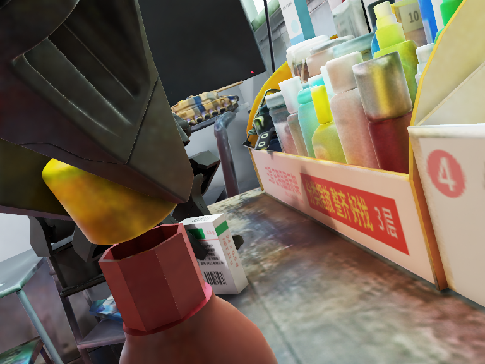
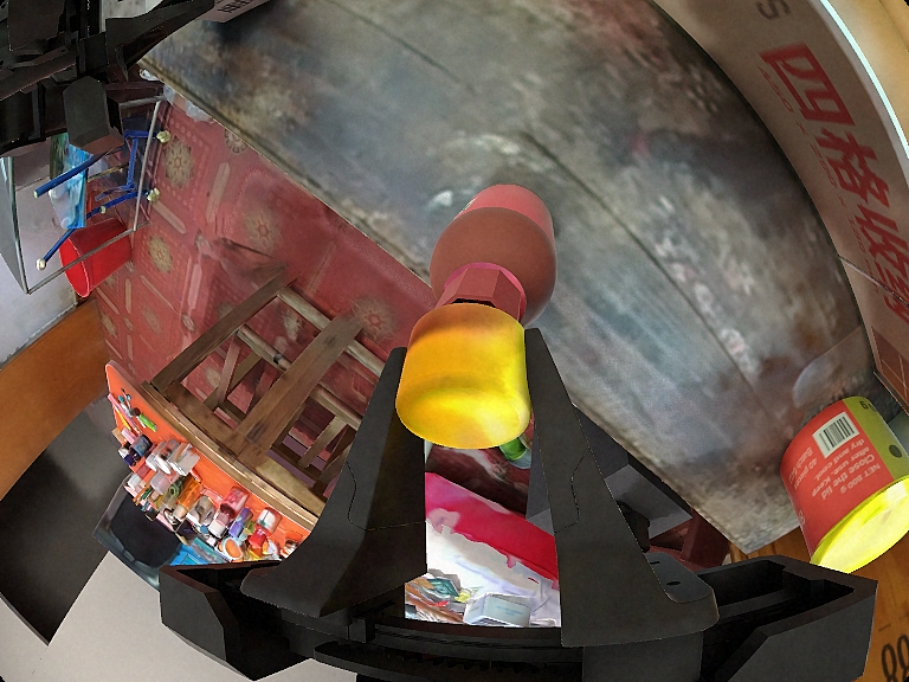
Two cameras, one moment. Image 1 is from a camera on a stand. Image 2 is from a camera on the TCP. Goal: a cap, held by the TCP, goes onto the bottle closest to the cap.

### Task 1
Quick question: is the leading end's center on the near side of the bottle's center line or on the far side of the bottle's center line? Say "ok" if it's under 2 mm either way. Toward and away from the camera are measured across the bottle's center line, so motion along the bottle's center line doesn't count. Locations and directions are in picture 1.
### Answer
ok

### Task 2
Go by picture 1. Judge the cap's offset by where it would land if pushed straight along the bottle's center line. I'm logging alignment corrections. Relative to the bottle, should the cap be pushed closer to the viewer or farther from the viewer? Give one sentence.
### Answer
It should be pushed closer to the viewer.

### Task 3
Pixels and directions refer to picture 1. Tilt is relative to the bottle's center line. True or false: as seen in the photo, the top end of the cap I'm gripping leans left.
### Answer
True

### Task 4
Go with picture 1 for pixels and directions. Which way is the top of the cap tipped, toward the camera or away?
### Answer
toward

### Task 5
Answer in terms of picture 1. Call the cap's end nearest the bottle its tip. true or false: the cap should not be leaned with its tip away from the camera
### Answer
true

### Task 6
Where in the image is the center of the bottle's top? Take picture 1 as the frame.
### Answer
[142, 241]

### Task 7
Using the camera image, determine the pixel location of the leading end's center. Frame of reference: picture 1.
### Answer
[139, 212]

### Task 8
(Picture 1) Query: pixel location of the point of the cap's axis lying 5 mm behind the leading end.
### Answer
[131, 199]

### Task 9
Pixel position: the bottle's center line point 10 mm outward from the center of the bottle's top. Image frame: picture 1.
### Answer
[130, 212]

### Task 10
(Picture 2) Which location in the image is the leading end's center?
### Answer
[470, 342]

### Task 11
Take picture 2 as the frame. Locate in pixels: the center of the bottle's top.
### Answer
[472, 334]

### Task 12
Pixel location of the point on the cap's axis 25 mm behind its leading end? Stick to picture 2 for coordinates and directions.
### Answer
[462, 416]

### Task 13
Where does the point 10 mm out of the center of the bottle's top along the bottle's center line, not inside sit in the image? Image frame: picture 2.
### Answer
[467, 351]

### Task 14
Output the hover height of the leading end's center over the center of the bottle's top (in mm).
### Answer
9 mm

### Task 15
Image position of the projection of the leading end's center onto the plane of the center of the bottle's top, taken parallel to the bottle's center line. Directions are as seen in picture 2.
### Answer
[474, 327]

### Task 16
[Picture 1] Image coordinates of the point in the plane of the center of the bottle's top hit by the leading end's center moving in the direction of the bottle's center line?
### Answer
[149, 237]
